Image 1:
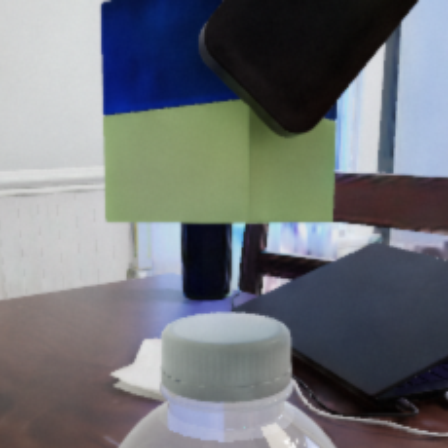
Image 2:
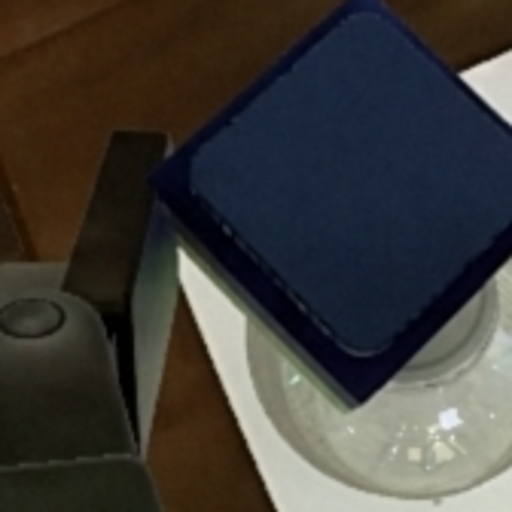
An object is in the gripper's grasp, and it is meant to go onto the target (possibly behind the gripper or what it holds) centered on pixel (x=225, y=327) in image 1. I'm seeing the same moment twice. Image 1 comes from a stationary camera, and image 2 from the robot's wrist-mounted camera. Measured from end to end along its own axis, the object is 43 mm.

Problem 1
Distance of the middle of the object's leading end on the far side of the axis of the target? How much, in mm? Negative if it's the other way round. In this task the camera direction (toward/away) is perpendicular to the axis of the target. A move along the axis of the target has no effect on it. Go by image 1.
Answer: -8
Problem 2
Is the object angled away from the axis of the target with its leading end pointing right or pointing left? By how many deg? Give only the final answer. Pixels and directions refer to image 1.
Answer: 0.9 degrees left
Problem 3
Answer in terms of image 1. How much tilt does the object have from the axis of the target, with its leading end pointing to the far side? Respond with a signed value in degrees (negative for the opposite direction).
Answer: -7.1
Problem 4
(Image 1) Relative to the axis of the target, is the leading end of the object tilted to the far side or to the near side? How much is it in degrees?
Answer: 7.1 degrees to the near side
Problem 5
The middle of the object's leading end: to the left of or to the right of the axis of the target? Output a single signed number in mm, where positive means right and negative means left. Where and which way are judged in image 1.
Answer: -1
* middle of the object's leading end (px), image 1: [221, 222]
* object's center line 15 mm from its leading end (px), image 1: [222, 141]
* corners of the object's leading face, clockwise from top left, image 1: [104, 222], [202, 222], [333, 222], [248, 223]
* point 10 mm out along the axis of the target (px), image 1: [225, 281]
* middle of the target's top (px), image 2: [405, 291]
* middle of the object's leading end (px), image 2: [344, 248]
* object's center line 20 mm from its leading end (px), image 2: [352, 220]
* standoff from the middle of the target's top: 23 mm
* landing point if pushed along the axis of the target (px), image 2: [355, 278]
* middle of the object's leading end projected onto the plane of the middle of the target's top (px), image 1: [222, 337]
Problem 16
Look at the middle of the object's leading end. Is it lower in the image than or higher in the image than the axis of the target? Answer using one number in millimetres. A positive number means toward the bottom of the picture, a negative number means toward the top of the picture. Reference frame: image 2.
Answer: -2
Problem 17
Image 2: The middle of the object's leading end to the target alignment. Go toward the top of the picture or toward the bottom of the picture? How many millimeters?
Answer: 2 mm down
